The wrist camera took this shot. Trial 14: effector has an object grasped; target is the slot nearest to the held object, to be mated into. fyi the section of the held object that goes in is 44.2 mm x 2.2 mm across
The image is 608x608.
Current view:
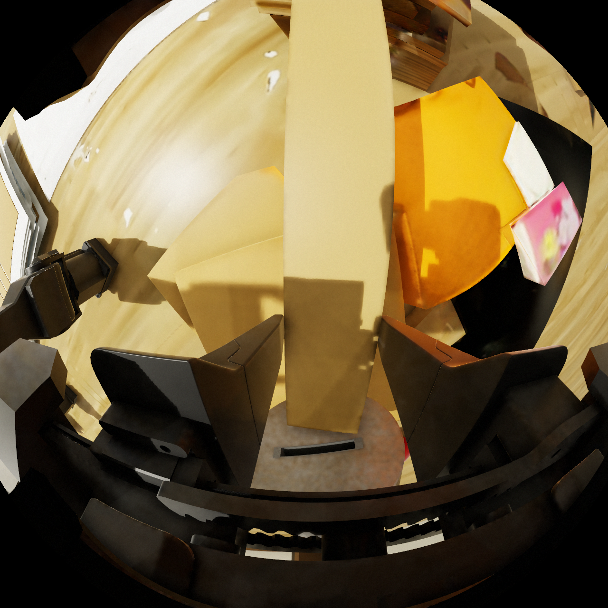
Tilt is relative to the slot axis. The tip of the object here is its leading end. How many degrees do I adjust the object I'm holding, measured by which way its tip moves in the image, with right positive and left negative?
15°
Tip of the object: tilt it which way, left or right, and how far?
15° to the right
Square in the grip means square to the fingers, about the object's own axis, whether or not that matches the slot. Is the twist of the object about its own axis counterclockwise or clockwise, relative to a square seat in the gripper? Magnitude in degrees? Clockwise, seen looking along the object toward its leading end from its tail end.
Clockwise, 10 degrees
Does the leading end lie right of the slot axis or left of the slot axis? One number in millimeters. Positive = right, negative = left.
+7.2
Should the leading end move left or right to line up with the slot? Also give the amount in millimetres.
Left, 7.2 mm
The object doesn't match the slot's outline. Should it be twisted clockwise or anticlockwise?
anticlockwise
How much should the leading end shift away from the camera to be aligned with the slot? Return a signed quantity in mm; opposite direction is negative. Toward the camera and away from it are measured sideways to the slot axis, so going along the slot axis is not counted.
-4.2
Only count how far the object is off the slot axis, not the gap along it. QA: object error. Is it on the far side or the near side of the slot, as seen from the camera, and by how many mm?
Far side, 4.2 mm
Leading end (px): [321, 429]
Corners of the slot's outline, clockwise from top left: [281, 447], [354, 439], [355, 448], [280, 456]
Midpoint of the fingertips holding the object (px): [329, 326]
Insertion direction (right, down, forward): [0.23, 0.88, 0.41]
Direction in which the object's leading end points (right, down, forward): [-0.02, 0.92, 0.38]
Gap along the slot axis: 14.0 mm
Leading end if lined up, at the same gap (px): [312, 438]
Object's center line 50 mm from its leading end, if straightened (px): [303, 373]
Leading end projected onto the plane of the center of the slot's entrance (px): [325, 440]
